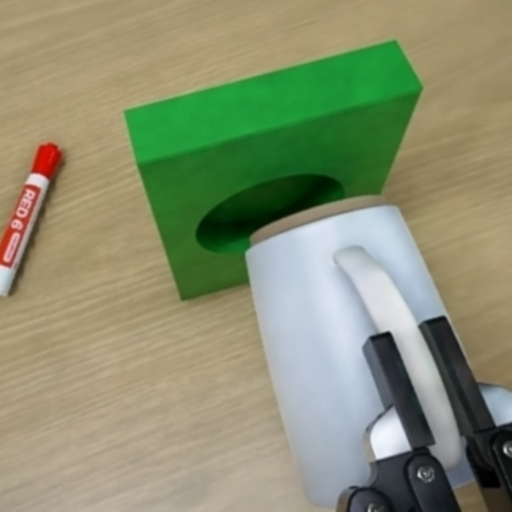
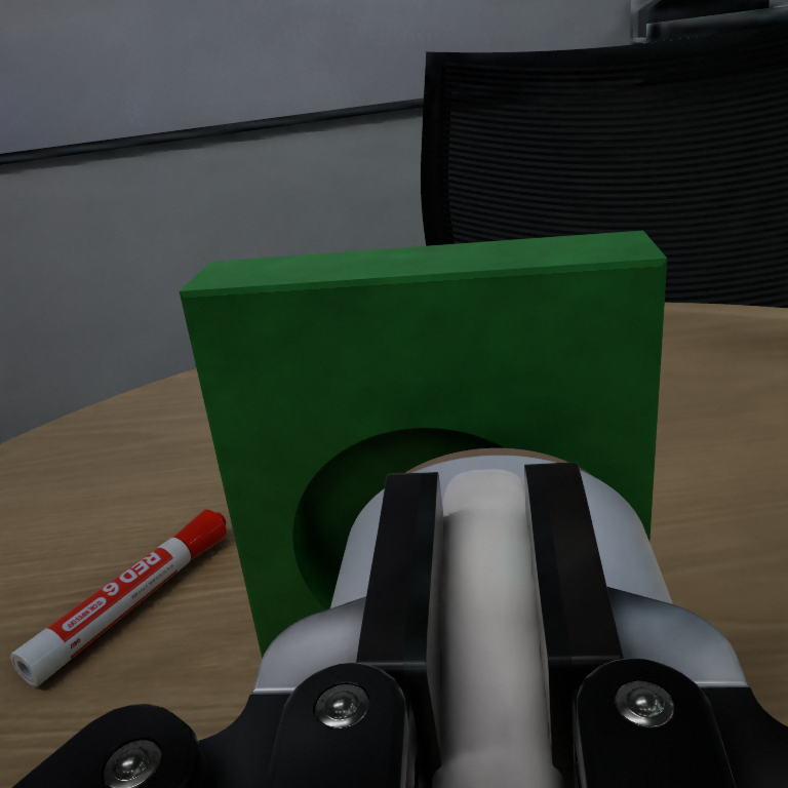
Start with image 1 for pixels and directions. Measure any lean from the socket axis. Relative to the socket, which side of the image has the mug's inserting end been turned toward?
Right

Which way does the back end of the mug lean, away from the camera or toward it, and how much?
Away from the camera, 14.1 degrees.

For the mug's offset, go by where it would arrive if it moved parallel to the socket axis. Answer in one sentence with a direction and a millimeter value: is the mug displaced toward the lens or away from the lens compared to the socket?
It is displaced 9.1 mm toward the lens.

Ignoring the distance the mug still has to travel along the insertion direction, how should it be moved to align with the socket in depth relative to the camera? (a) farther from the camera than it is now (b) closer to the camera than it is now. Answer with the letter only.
a

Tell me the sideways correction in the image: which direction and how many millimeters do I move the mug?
Left, 21.8 mm

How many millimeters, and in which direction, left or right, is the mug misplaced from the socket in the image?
21.8 mm, right
